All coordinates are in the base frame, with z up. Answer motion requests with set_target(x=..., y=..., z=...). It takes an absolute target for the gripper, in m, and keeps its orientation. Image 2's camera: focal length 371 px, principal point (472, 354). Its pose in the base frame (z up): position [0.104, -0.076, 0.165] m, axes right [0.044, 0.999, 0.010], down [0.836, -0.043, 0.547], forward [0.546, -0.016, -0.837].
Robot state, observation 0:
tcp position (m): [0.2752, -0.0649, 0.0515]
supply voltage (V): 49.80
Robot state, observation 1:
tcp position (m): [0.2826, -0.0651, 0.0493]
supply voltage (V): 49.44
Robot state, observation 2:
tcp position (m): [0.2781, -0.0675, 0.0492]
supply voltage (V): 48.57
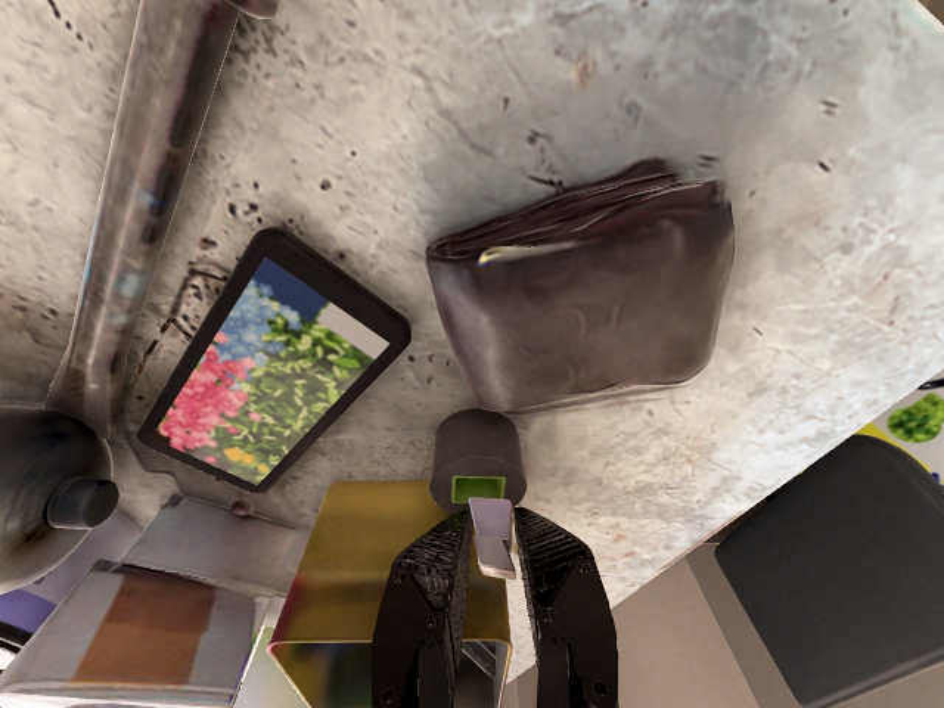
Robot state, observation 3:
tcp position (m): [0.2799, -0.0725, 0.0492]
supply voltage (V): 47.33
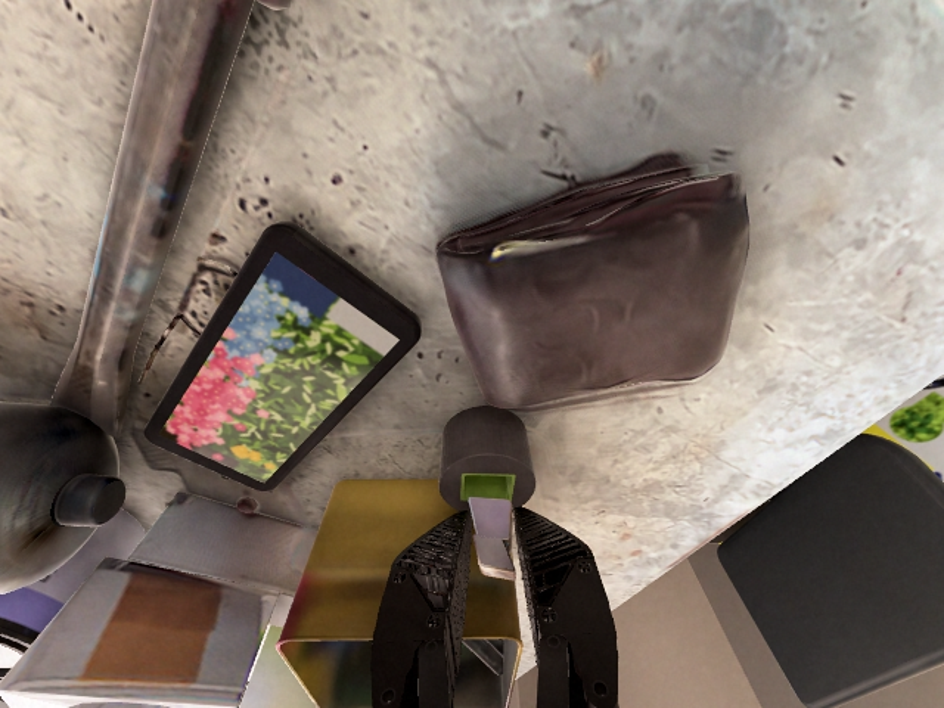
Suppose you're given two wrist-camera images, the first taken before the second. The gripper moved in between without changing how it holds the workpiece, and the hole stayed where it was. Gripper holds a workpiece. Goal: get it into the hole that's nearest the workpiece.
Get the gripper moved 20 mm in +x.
set_target(x=0.2999, y=-0.0725, z=0.0492)
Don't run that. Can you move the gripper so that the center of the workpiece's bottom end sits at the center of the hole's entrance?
set_target(x=0.2762, y=-0.0741, z=0.0410)
